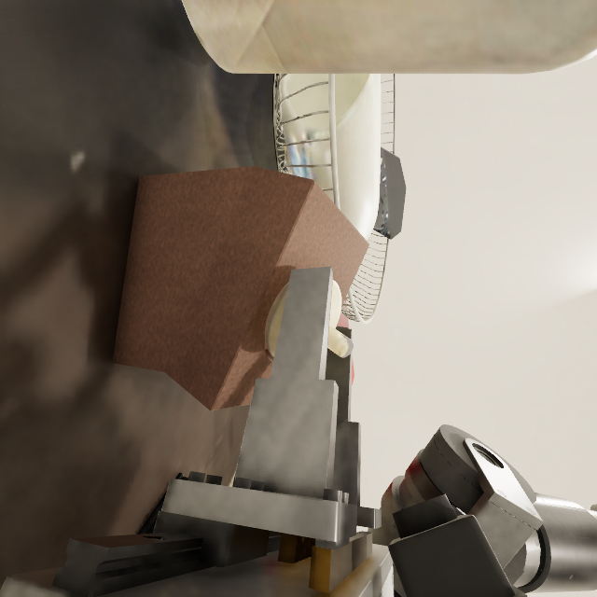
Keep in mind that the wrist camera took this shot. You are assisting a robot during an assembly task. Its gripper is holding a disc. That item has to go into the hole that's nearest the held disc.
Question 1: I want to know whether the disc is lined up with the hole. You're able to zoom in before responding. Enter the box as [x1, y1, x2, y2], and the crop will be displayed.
[190, 210, 430, 450]
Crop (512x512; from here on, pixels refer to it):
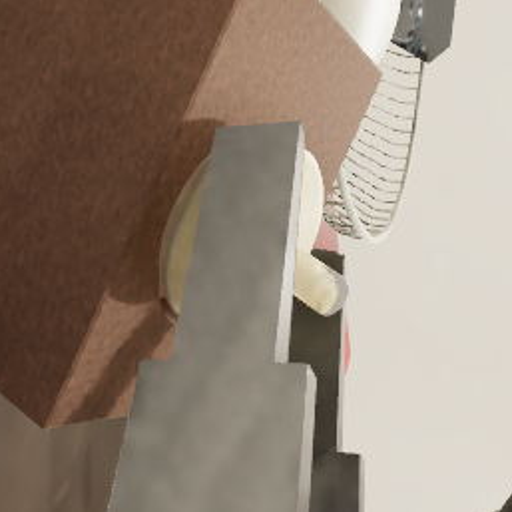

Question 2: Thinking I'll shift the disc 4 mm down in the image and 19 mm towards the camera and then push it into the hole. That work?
Not yet. That move goes the wrong way. Move the disc 4 mm down in the image and 19 mm away from the camera. Then push it straight in.

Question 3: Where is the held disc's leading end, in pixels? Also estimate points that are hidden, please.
(223, 224)

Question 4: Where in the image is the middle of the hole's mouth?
(220, 245)

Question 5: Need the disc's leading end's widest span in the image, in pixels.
197 px

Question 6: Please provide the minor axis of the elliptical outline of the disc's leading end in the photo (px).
100 px

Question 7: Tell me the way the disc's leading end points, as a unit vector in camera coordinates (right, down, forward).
[-0.78, -0.35, 0.51]

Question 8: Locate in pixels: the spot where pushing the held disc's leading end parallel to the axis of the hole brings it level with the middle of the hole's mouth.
(191, 208)

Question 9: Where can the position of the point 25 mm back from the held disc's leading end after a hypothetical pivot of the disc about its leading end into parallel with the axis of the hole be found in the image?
(326, 276)
